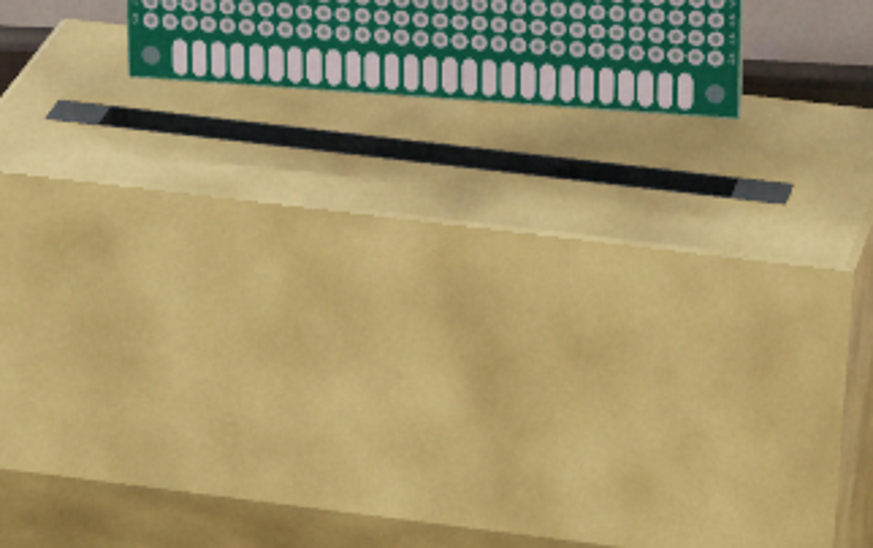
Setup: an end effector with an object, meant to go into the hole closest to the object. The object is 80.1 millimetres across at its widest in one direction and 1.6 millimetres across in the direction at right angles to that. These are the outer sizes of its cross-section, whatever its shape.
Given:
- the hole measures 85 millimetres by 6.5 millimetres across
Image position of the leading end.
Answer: (431, 96)
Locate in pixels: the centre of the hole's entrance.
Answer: (416, 151)
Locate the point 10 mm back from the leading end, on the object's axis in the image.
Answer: (431, 22)
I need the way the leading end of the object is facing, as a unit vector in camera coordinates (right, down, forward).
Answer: [0.00, 0.91, 0.40]
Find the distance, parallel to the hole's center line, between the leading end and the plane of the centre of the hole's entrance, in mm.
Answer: 14 mm
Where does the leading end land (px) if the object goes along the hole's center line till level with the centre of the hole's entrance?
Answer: (427, 194)
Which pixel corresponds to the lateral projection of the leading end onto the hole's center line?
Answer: (420, 55)
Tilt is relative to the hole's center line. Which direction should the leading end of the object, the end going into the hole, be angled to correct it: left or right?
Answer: left
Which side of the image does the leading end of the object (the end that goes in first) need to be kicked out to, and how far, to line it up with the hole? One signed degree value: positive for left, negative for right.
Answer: 2°
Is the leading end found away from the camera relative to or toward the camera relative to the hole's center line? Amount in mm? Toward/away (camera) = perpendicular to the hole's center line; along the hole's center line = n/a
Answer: toward, 15 mm
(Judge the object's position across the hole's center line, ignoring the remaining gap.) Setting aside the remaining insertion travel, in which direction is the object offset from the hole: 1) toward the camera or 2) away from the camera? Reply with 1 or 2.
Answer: 1
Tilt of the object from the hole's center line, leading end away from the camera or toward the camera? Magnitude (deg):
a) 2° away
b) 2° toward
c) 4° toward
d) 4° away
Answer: b
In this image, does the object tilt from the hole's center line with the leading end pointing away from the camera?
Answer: no
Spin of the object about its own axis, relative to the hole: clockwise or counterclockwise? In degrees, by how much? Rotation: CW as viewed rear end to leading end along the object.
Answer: 0°
